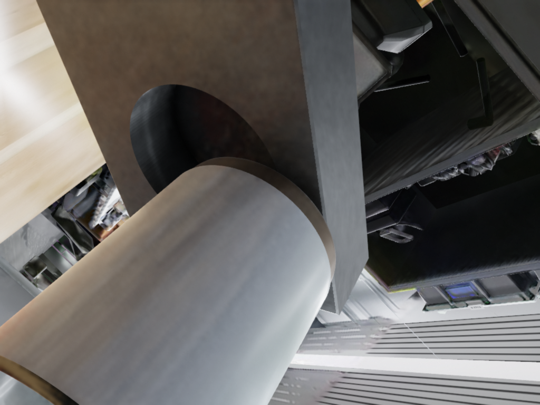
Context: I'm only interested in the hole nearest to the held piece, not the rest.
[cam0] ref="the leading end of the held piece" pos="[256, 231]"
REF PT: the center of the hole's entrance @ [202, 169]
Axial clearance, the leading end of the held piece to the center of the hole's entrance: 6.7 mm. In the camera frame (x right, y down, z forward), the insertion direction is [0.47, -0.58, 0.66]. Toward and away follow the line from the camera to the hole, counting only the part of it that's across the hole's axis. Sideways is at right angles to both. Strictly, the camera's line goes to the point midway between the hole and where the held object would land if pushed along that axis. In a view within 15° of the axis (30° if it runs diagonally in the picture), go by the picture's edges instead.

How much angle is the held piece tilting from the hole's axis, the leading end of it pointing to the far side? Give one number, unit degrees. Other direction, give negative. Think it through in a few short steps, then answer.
Leading end at [256, 231]
50 mm back along its center line: [179, 325]
If it were straight, that would be at [180, 328]
The difference has a component of 2.1 px to the near side
At about 1.37 px/mm, that's 2.1 / 1.37 = 1.5 mm
Its tail end leans asin(1.5 / 50) = 2° that way, so its leading end points to the far side
Final answer: 2
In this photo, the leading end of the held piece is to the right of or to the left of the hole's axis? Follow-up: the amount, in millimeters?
Right, 32.2 mm
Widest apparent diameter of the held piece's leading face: 175 px
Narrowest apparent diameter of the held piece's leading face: 112 px
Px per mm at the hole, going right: 2.5
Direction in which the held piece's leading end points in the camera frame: [0.47, -0.56, 0.69]
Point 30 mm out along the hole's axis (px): [154, 215]
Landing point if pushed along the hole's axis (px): [265, 221]
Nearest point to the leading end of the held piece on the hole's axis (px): [192, 179]
